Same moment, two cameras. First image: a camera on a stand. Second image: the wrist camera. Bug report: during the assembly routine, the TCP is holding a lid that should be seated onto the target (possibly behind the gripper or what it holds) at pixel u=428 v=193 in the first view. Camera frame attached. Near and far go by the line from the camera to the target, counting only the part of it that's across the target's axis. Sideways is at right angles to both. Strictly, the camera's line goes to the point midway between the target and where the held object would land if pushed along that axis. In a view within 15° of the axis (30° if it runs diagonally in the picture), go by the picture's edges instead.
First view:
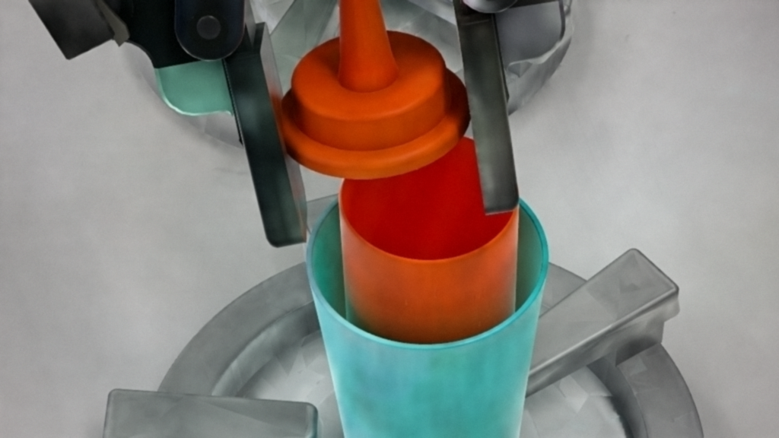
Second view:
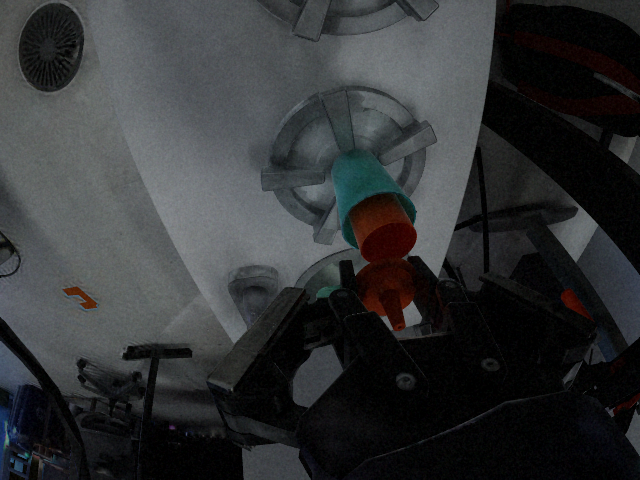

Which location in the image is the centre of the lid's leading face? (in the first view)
[374, 120]
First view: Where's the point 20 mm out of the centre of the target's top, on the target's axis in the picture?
[426, 120]
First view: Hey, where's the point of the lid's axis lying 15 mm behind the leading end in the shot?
[365, 52]
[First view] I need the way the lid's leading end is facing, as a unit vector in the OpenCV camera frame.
[0.10, 0.77, 0.63]
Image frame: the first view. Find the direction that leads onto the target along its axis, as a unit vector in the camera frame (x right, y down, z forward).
[0.04, 0.67, 0.74]
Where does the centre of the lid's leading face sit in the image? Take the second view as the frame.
[384, 283]
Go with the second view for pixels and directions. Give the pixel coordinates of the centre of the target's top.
[389, 244]
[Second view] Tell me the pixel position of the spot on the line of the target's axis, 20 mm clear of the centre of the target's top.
[400, 270]
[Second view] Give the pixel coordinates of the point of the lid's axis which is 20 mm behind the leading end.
[394, 311]
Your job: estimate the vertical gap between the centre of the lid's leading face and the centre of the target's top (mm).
24.5
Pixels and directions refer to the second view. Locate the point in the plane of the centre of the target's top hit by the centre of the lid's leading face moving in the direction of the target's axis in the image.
[372, 250]
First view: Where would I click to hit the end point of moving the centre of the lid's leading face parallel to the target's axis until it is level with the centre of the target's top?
[379, 210]
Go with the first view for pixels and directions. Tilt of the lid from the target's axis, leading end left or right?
Right
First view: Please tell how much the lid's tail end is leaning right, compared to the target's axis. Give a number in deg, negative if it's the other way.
-3.1
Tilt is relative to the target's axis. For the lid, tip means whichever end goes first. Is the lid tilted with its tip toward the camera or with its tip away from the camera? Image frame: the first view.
It's tilted 8.9° with its tip toward the camera.
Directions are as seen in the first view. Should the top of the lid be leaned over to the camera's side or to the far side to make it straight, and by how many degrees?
To the camera's side, 8.9 degrees.
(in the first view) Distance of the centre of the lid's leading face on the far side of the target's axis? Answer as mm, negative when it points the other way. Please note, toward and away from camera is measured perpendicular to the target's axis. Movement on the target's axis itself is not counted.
-3.7
